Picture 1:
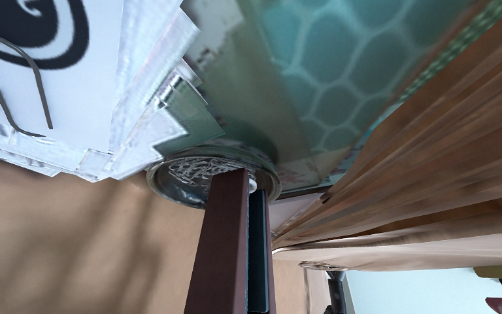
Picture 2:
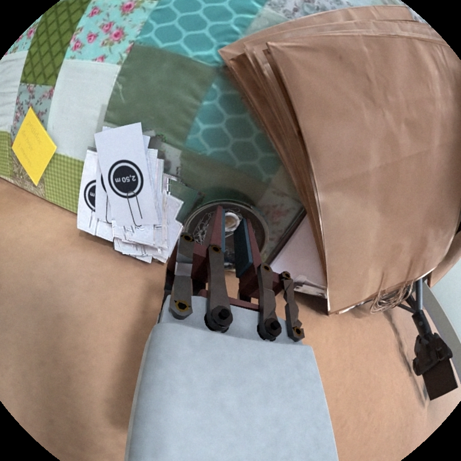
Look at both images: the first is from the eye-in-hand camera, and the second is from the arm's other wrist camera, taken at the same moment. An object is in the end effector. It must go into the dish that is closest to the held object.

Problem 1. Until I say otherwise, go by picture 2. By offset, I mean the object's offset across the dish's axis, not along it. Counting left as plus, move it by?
3 mm

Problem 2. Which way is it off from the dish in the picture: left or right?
Right

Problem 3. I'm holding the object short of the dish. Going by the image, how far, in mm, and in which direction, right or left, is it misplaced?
3 mm, right

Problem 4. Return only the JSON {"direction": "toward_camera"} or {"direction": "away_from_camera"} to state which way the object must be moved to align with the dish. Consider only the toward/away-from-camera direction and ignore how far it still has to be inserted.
{"direction": "away_from_camera"}

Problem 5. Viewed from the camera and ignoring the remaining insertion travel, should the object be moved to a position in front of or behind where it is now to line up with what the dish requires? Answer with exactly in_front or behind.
behind
